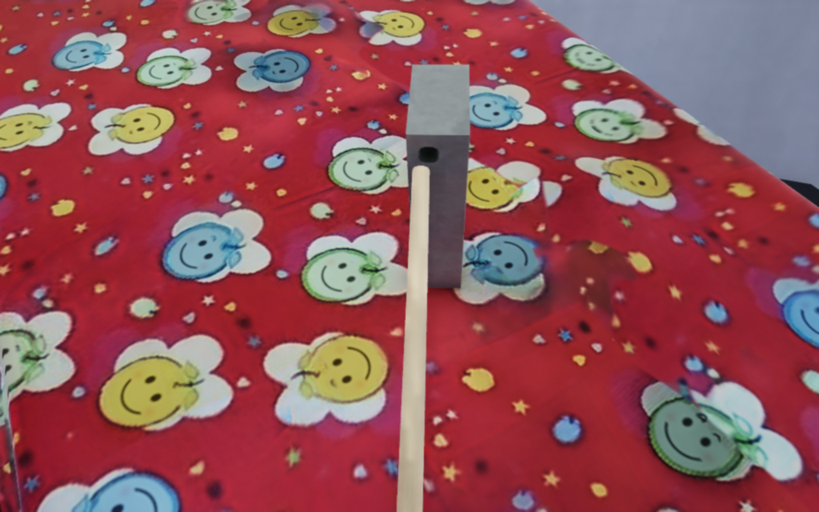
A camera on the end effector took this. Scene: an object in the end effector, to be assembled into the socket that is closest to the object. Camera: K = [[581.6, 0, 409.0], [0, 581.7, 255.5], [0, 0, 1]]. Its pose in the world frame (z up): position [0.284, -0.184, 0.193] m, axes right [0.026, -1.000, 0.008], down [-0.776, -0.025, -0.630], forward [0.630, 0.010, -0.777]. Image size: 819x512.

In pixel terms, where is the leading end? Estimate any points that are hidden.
(421, 171)
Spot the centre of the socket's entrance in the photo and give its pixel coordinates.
(428, 154)
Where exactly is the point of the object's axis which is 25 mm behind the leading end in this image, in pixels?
(418, 240)
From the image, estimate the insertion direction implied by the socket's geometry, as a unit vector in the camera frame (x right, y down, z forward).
[0.06, -0.78, 0.63]
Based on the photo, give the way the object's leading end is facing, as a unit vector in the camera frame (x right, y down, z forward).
[0.04, -0.77, 0.64]
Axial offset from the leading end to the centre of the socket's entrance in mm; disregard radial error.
10 mm
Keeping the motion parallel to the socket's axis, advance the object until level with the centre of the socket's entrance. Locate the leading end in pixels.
(422, 146)
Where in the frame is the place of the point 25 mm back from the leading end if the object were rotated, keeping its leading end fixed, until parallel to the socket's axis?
(416, 241)
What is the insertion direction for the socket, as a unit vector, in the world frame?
[1.00, -0.03, 0.00]
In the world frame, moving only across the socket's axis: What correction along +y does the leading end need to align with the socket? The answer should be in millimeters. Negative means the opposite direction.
-2
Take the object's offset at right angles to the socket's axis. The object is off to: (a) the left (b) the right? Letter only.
a
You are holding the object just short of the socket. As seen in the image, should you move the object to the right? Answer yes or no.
Yes
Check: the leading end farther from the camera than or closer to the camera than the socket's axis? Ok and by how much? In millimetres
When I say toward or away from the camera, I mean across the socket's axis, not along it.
3 mm closer
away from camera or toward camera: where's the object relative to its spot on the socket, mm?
toward camera, 3 mm
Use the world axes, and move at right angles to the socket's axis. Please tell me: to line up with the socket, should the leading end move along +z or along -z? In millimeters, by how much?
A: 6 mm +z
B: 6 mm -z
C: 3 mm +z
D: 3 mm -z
D
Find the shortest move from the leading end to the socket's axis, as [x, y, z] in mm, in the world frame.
[-0.1, -1.8, -3.0]
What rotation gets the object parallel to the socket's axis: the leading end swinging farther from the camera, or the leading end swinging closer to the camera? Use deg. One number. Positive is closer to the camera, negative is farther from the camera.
1
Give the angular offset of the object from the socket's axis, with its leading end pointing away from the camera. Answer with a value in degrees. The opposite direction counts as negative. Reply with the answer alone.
1
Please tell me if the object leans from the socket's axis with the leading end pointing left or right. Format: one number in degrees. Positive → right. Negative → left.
-1
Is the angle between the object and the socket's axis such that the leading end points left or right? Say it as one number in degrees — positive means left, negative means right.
1
